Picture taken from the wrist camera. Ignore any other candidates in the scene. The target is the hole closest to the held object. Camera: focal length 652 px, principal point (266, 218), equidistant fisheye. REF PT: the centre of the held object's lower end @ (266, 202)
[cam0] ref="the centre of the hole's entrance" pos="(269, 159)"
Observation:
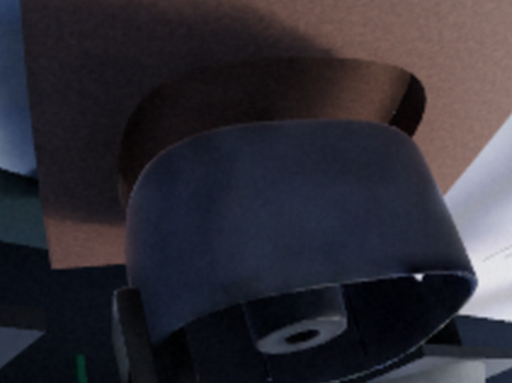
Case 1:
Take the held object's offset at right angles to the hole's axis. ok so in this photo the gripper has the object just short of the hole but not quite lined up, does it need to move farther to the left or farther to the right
farther to the right
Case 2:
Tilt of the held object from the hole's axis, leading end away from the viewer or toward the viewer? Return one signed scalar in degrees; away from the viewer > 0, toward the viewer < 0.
+1
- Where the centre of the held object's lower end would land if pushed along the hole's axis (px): (256, 162)
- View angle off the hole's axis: 58 deg
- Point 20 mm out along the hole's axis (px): (284, 220)
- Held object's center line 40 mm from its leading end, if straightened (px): (298, 339)
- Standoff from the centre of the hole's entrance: 13.4 mm
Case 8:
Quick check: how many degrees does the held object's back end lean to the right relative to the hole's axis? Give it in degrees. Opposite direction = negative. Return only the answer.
+1
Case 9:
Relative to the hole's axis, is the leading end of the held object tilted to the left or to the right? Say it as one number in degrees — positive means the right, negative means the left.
-1
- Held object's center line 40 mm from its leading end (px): (302, 337)
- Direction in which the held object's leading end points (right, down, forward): [-0.22, -0.85, 0.47]
